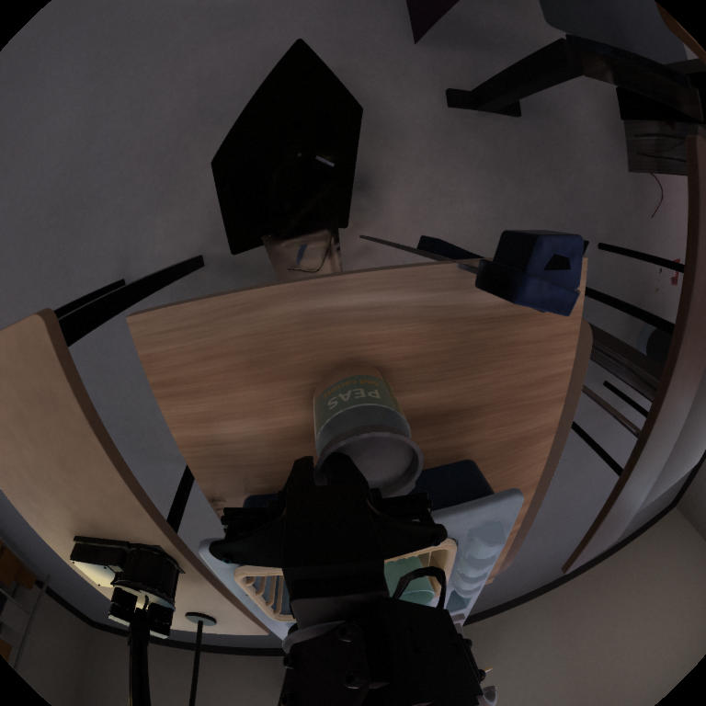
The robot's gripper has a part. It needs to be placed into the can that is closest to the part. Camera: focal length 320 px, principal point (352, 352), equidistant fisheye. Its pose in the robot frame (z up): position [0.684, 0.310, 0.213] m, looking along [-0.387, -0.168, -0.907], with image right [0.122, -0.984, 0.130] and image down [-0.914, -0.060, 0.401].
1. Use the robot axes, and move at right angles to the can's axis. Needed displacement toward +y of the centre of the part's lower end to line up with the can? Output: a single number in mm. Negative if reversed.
-0.3

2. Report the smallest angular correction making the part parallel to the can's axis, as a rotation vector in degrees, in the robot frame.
[-1, 4, 0]

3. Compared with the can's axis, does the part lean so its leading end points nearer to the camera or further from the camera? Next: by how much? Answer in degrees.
nearer, 4°

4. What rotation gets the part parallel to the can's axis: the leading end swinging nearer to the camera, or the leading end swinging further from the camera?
further

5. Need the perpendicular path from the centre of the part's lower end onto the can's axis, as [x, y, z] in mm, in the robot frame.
[1.9, -0.3, 0.0]

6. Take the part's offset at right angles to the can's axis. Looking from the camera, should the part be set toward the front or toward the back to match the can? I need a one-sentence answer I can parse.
It should be set toward the front.

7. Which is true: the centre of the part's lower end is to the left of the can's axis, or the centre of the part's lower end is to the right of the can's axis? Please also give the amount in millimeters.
left, 0.9 mm

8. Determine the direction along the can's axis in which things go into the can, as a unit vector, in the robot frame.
[0.00, 0.00, -1.00]

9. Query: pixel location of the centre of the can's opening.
(364, 444)

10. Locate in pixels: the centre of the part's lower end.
(367, 460)

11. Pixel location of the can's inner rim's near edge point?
(355, 406)

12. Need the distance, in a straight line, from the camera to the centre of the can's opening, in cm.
21.0 cm

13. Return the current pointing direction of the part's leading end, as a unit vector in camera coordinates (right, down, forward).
[-0.14, -0.47, 0.87]

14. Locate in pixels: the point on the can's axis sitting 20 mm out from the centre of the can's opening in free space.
(369, 465)

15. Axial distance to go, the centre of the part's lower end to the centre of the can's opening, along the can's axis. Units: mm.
13.9 mm

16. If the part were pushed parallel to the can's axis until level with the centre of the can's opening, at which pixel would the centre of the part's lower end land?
(363, 446)

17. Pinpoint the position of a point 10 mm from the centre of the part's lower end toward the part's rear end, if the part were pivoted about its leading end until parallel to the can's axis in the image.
(369, 471)
